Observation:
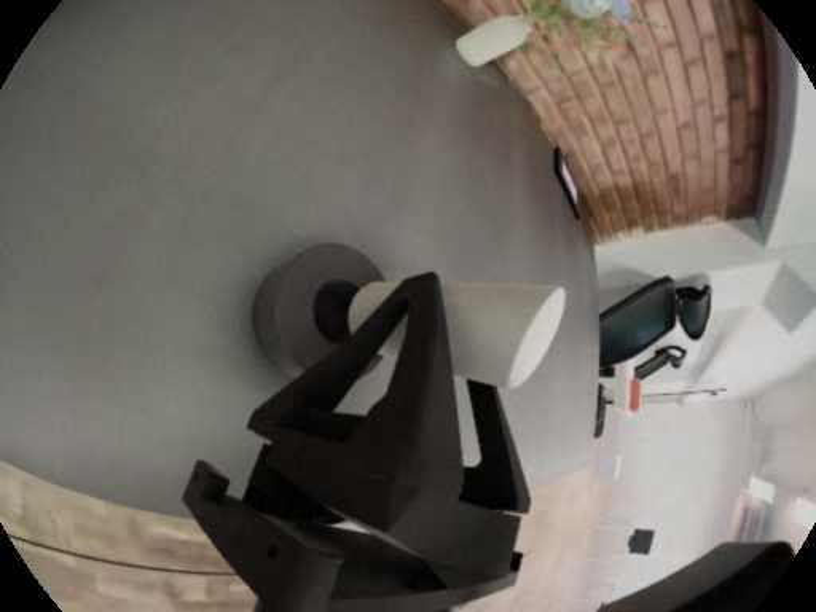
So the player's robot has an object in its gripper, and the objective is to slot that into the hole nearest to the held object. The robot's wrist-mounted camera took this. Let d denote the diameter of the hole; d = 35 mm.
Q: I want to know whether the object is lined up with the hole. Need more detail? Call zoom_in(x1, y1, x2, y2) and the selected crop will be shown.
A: zoom_in(240, 130, 610, 500)
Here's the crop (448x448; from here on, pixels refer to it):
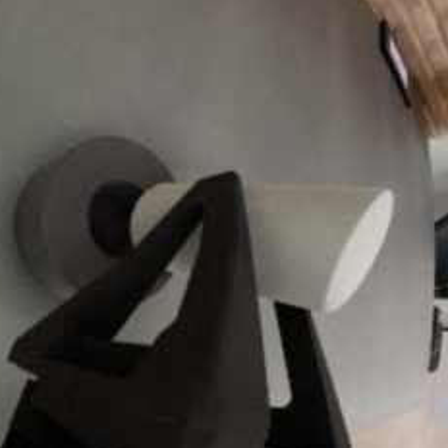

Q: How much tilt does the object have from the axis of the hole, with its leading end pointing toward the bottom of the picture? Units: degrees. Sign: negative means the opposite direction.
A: -9.7

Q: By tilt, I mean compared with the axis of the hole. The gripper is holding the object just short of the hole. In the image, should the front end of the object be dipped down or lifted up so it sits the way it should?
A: down

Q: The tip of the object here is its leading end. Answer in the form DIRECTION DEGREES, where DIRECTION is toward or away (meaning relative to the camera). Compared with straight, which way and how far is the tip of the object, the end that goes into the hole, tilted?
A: away 4.3

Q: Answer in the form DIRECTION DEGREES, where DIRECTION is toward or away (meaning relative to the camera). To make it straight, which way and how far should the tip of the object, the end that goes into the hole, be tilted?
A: toward 4.3

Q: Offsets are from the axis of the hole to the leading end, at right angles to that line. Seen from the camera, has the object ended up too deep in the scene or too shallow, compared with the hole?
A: Too deep

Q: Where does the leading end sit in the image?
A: (164, 225)

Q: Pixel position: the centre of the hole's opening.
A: (123, 219)

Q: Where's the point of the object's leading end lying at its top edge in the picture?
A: (162, 183)

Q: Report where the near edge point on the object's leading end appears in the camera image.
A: (128, 231)

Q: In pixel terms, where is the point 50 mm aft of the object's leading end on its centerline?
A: (262, 239)

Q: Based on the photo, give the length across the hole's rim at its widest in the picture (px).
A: 80 px

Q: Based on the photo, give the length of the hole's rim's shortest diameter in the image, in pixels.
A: 66 px

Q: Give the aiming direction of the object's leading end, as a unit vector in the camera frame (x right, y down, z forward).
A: [-0.67, -0.06, 0.74]

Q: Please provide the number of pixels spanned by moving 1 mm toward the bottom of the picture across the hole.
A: 2.3

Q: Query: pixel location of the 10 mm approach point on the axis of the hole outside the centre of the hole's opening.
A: (136, 217)

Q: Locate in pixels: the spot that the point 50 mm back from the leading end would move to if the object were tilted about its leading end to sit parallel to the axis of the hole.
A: (267, 211)

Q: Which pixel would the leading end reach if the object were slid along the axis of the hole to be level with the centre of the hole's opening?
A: (135, 229)
